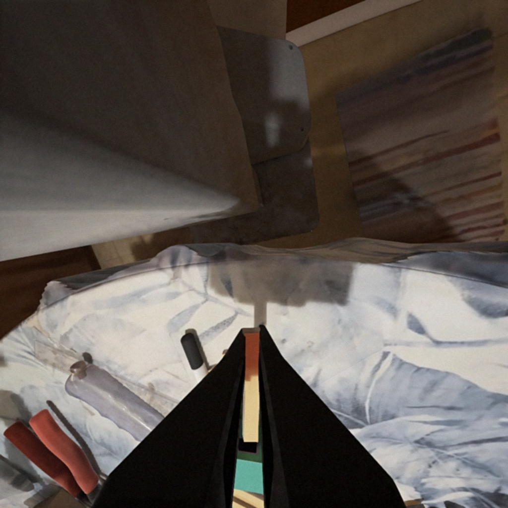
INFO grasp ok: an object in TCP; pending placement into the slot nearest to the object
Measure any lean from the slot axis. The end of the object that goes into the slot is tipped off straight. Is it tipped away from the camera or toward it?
away

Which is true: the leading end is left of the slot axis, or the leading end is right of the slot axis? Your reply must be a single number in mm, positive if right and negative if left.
2.4

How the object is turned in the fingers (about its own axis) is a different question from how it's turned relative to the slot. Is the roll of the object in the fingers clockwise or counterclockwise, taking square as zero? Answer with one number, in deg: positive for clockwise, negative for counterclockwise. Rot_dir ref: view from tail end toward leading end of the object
-1

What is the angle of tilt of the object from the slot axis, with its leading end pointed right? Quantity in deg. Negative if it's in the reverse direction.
0

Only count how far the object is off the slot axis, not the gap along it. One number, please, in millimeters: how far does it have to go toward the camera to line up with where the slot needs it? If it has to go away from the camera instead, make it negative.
+2.5 mm
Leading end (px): [250, 438]
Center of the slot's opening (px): [246, 445]
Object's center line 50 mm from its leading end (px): [250, 389]
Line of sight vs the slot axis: 29 degrees
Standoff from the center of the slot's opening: 1.9 mm
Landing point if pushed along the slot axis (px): [250, 440]
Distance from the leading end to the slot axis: 3.5 mm
